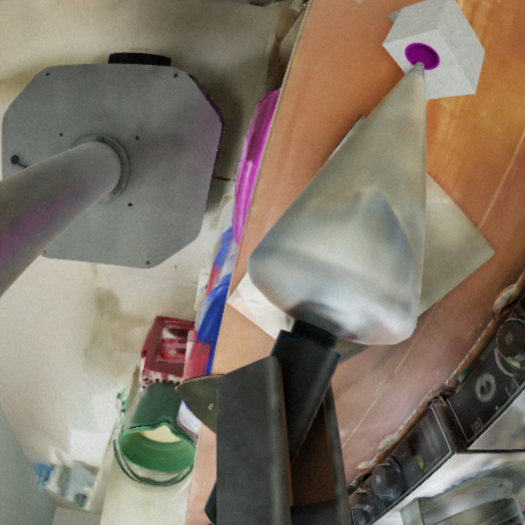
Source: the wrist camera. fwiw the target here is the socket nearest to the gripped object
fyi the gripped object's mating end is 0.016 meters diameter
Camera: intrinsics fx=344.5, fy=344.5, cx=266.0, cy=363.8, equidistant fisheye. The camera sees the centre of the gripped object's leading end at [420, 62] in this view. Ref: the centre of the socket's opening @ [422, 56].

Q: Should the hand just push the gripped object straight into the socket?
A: Not yet. Shift the gripped object 1 mm to the left and 2 mm further from the camera. Then guide it straight in.
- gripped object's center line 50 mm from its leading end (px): [399, 120]
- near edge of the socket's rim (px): [426, 46]
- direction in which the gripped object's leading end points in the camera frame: [0.39, -0.92, -0.06]
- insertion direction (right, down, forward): [0.41, -0.91, -0.09]
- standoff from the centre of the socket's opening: 9 mm
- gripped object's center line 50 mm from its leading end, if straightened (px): [396, 121]
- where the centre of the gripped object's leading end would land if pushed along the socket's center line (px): [424, 54]
